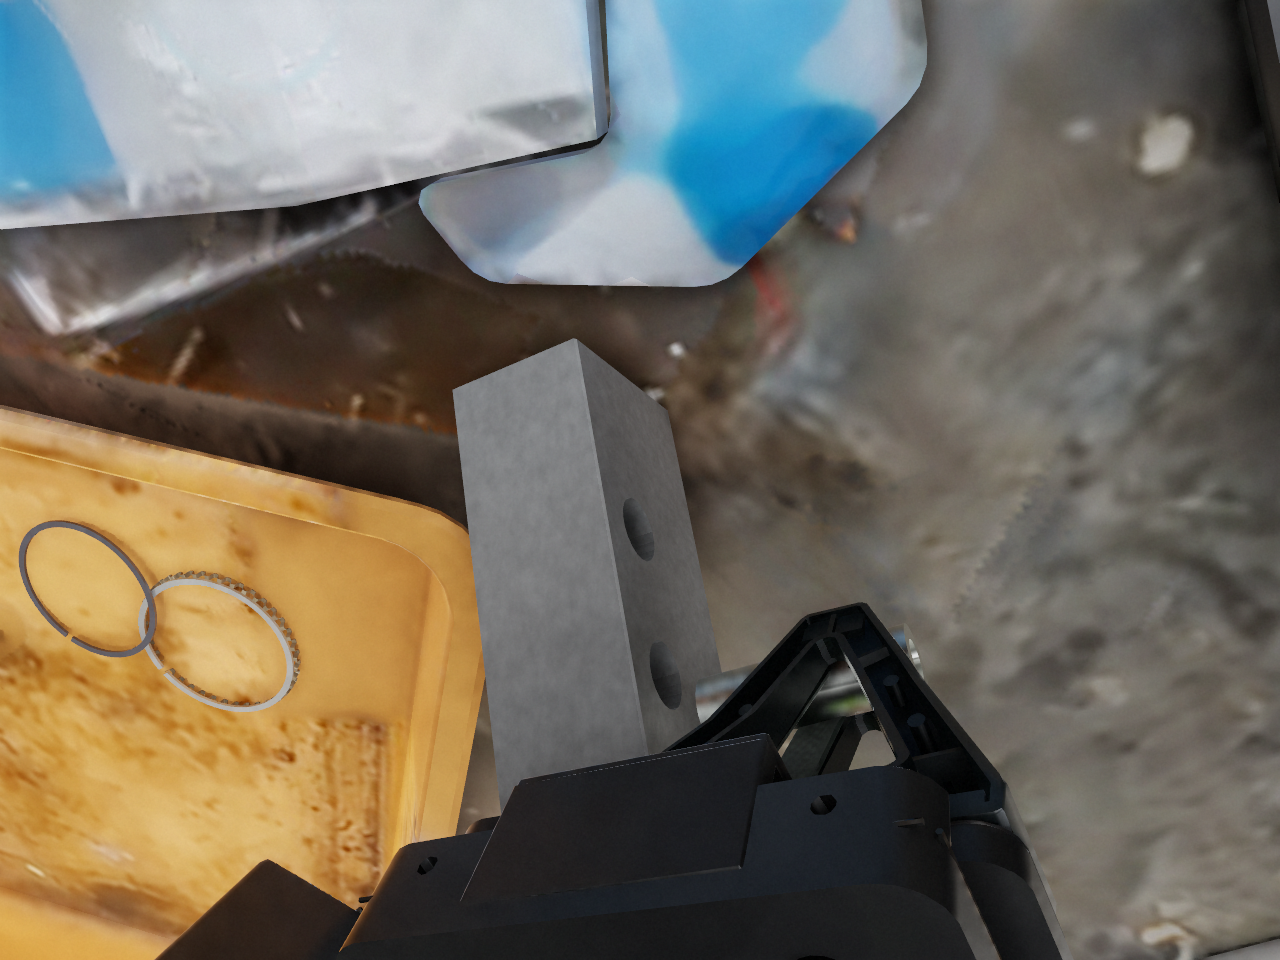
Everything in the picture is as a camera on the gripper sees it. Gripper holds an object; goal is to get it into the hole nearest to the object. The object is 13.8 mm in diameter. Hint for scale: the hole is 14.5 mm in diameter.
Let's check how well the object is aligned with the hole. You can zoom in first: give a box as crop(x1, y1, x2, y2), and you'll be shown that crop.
crop(550, 560, 890, 900)
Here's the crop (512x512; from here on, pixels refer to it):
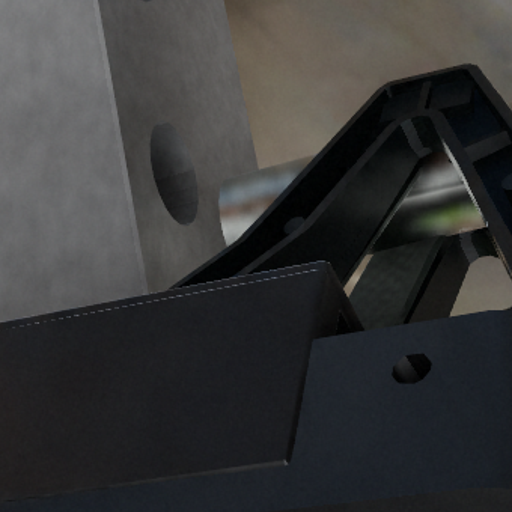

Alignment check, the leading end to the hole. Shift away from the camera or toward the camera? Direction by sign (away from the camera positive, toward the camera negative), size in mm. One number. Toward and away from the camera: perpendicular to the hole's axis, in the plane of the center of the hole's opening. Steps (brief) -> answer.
Leading end at (241, 229), hole at (174, 172)
Gap along the axis ≈ 8.1 mm
Pushed straight in, it lands at (186, 243)
Its miss has a component of 5.5 px toward the camera
Scale that way ≈ 2.85 px/mm
Offset = 5.5 / 2.85 = 1.9 mm
Answer: 1.9
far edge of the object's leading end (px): (258, 224)
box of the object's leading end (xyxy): [218, 178, 263, 282]
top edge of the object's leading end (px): (227, 177)
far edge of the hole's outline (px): (194, 168)
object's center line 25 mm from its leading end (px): (420, 183)
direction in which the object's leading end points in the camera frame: [-0.88, 0.32, 0.34]
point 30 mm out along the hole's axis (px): (379, 117)
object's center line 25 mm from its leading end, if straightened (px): (420, 185)
